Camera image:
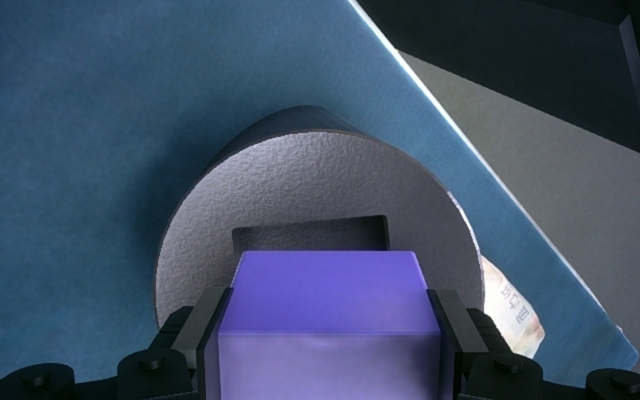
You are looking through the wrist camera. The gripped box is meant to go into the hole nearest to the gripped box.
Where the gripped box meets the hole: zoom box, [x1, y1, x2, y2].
[160, 10, 550, 400]
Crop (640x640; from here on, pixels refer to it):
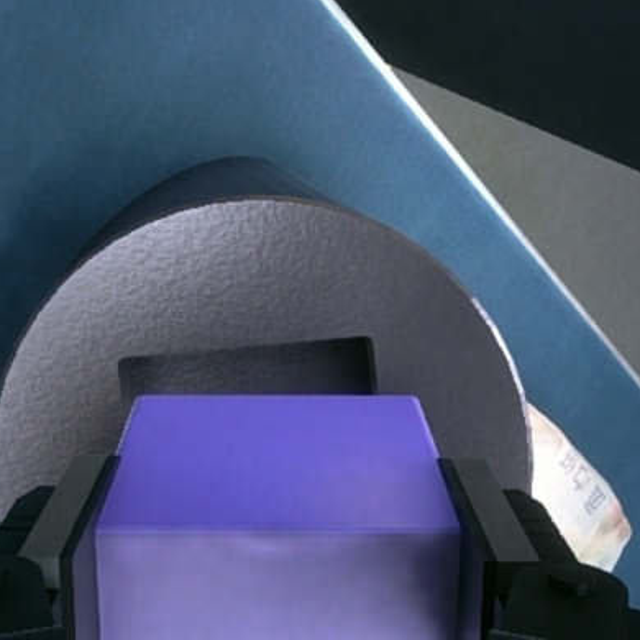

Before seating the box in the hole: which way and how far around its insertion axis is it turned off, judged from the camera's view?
clockwise 5°

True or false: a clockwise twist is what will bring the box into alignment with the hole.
False

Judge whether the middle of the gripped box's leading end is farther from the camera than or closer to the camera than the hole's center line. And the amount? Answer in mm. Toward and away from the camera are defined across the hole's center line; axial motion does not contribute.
3 mm farther

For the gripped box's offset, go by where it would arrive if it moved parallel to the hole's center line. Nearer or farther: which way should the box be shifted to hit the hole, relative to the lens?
Nearer

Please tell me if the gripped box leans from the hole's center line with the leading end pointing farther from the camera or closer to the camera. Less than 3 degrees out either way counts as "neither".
Closer

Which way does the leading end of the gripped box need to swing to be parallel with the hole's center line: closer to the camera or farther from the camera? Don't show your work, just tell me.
Farther

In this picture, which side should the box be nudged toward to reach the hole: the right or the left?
It should be nudged toward the left.

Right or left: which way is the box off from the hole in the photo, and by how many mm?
Right, 4 mm

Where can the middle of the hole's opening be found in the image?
(259, 470)

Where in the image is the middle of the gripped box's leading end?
(280, 519)

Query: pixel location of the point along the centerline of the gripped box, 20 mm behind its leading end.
(280, 576)

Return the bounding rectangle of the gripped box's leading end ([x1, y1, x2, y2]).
[135, 391, 423, 637]

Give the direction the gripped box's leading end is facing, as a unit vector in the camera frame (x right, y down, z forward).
[0.01, -0.28, 0.96]

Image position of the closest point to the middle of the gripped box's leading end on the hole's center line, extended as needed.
(257, 500)

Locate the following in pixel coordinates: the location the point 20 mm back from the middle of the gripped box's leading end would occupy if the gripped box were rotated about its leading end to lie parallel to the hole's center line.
(280, 557)

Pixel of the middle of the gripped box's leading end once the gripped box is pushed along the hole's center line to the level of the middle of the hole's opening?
(280, 486)
